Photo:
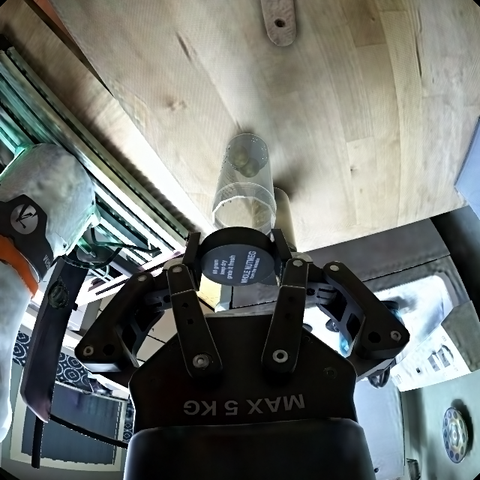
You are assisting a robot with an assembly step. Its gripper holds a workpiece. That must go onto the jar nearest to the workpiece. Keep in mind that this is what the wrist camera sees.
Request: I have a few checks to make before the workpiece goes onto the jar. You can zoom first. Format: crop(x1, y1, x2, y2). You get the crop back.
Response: crop(210, 160, 320, 270)
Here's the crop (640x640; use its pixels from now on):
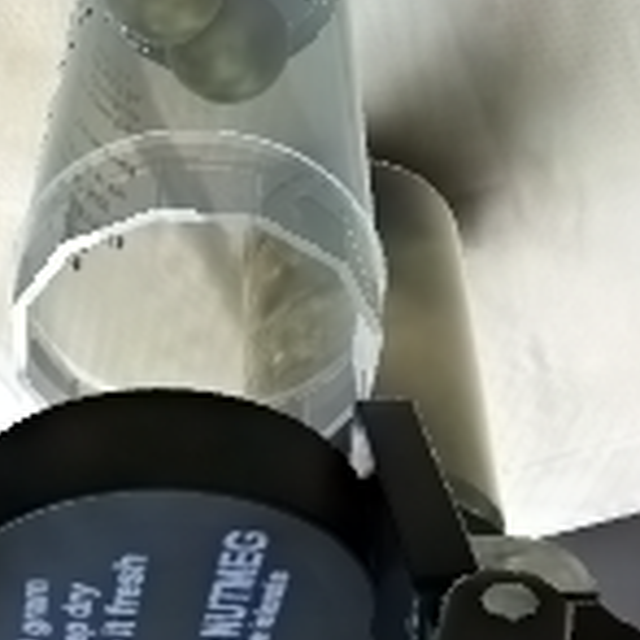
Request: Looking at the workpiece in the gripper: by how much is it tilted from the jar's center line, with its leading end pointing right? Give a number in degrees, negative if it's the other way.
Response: -4
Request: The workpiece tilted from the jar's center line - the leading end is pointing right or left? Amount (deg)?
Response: left, 4°
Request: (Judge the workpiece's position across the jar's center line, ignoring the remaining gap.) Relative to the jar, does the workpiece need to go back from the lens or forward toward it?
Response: Forward toward the lens, 13 mm.
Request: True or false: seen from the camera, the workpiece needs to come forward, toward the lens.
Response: True
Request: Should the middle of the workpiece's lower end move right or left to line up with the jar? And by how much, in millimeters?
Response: right, 4 mm
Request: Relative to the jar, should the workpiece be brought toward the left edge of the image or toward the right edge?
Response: It should be brought toward the right edge.
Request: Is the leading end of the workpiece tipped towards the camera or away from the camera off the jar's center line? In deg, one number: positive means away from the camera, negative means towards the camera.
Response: -1
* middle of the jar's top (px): (196, 355)
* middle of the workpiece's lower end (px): (157, 534)
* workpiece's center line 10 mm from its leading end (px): (159, 604)
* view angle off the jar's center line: 44°
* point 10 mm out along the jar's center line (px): (194, 417)
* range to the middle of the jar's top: 15.9 cm
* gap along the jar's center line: 16 mm
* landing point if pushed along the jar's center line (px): (163, 431)
